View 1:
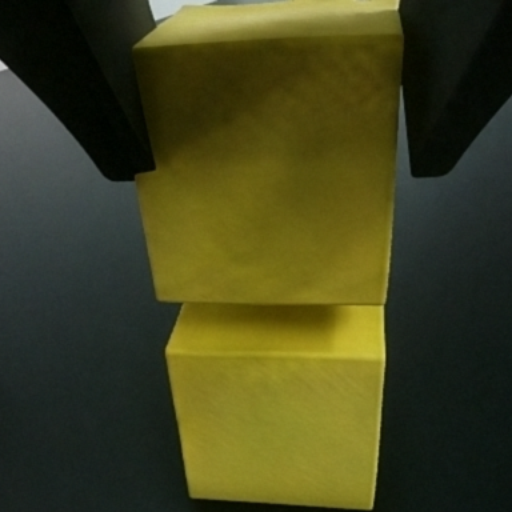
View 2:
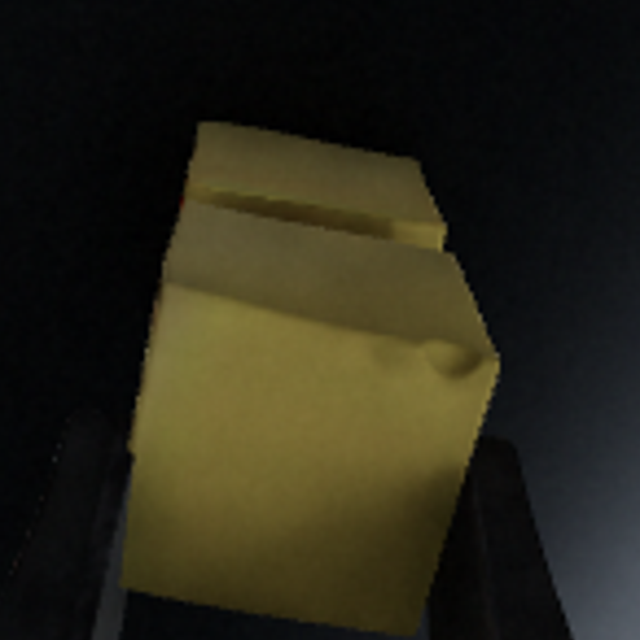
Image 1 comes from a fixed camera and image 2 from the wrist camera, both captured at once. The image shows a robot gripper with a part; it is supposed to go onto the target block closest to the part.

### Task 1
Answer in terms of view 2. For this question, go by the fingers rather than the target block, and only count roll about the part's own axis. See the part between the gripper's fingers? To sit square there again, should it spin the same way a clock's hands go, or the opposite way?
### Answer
It should spin the opposite way to a clock's hands, by 7°.

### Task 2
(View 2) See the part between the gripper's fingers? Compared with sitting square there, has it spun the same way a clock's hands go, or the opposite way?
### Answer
It has spun the same way as a clock's hands, by 7°.

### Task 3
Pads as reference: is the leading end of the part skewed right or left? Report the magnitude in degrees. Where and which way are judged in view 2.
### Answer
0°

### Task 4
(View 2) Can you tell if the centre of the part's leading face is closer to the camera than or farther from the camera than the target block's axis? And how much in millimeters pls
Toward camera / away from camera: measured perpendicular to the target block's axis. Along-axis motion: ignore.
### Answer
0 mm

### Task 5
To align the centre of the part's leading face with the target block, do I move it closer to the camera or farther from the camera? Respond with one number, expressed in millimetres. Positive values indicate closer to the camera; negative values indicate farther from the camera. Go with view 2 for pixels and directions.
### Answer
0
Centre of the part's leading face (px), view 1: (280, 253)
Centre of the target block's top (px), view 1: (281, 295)
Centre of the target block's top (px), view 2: (291, 329)
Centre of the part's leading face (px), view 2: (292, 354)
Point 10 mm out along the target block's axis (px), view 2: (291, 358)
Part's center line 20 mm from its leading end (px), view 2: (293, 421)
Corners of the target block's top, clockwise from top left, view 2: (185, 180), (450, 229), (390, 465), (139, 419)
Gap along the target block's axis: 8 mm
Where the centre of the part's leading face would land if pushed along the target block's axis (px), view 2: (292, 331)
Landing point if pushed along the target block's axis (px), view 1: (281, 296)

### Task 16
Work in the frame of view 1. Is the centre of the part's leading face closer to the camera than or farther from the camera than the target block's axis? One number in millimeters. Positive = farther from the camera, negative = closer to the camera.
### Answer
0
